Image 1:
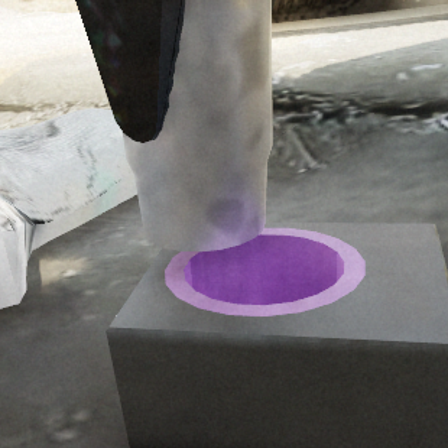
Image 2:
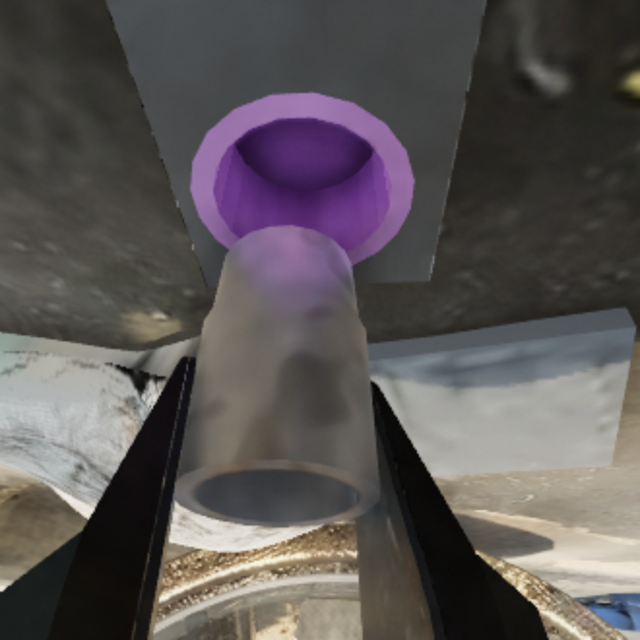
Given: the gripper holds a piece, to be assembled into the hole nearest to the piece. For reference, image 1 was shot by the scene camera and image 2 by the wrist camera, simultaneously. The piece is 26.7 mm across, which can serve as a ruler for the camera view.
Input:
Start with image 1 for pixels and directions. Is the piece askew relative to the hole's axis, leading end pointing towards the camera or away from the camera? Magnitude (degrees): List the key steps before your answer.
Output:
If it were straight, the piece would be seen about 69° from end-on
It's seen about 68° from end-on
Its rear end leans 69 - 68 = 1° towards the camera, so its leading end points away from the camera
Answer: 1° away
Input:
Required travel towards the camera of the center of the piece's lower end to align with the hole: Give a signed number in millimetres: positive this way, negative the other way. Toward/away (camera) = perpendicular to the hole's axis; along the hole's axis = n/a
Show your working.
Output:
Image 1: leading end at (204, 226), hole at (263, 265)
Image 2: leading end at (288, 274), hole at (302, 199)
Let g be the gap along the axis, d the offset away from image 1's camera, and s the offset to the right in image 1
s ≈ -11.0 mm
In image 1 it looks 8.4 mm out along the axis: 0.9 g + 0.43 d + 0.02 s = 8.4
In image 2 it looks -2.1 mm across the axis (right is positive): -0.95 d - 0.31 s = -2.1
Solving: g = 6.8 mm, d = 5.8 mm
Answer: 5.8
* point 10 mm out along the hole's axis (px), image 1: (261, 217)
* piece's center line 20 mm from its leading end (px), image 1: (196, 121)
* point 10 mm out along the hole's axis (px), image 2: (300, 238)
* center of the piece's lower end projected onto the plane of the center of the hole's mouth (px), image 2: (289, 248)
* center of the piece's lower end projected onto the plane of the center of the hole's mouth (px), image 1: (207, 257)
